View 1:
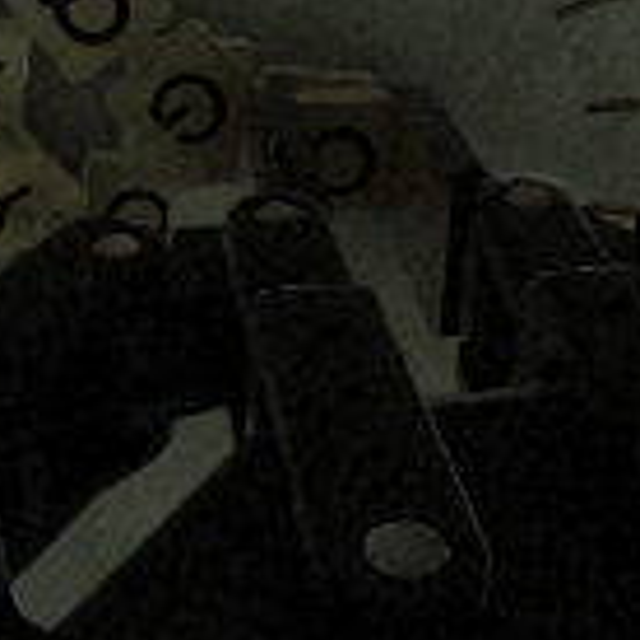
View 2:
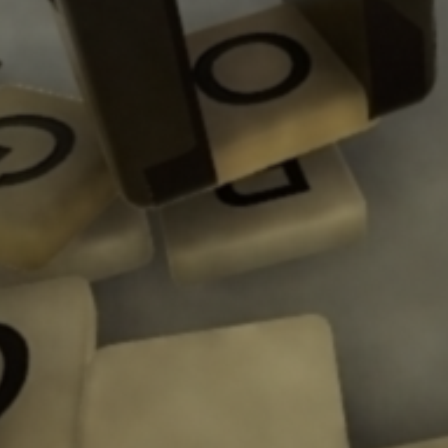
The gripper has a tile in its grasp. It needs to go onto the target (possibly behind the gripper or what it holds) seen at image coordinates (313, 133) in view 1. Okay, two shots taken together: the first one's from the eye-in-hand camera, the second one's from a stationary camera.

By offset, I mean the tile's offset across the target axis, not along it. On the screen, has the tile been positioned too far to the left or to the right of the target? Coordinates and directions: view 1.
It has been positioned too far to the right.

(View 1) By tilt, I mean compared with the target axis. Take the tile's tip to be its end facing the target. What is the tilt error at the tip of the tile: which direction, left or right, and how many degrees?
Right, 4°

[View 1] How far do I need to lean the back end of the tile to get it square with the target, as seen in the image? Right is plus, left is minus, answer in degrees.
4°

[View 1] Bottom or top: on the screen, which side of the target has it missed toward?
top

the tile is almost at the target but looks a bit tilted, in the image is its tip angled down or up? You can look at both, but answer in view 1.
its tip is angled up.

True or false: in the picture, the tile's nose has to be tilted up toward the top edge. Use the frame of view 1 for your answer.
False

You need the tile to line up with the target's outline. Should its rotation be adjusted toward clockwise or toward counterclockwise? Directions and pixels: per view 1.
It should be adjusted toward clockwise.
